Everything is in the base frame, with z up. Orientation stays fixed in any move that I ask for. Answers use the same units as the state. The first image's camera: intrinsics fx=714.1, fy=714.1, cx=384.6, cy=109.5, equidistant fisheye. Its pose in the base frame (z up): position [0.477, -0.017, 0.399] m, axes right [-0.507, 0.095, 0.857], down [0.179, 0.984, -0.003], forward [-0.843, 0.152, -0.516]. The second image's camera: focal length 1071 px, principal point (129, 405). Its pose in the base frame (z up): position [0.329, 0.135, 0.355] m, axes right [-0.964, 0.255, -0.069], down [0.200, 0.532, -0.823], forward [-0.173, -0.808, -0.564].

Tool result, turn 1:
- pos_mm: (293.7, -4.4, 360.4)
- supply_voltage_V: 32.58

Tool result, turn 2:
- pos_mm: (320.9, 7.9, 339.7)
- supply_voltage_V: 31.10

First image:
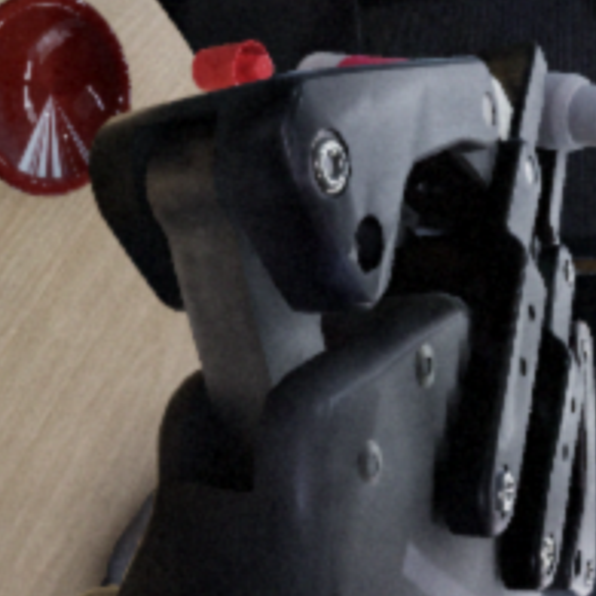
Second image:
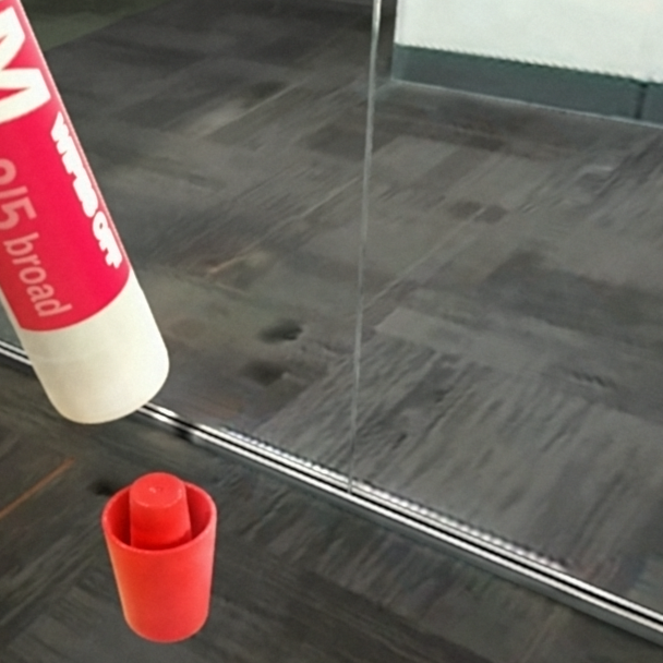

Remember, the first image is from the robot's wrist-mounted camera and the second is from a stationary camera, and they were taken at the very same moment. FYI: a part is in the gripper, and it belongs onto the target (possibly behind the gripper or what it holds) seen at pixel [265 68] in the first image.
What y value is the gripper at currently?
7.9
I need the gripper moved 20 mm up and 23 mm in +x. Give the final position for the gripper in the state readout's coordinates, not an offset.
(343.9, 7.9, 359.7)
